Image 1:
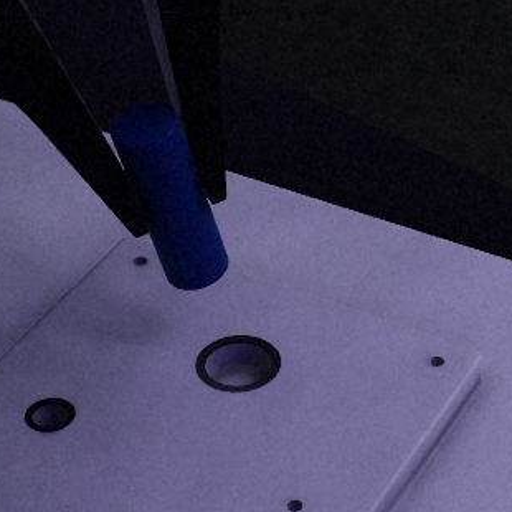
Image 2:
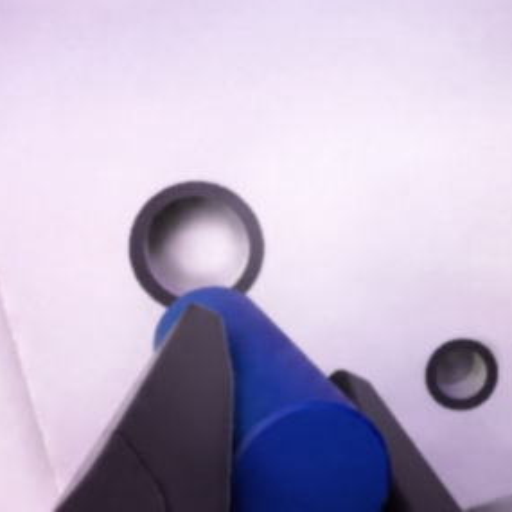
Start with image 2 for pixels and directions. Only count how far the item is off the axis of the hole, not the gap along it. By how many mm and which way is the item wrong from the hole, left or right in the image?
2.9 mm right
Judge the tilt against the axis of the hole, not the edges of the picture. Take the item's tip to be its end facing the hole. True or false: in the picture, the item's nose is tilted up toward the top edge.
True
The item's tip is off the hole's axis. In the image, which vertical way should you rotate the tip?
Down
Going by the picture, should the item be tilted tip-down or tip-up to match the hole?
tip-down
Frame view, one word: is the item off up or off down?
down
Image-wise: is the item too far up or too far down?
Too far down
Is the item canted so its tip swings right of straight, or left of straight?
Left
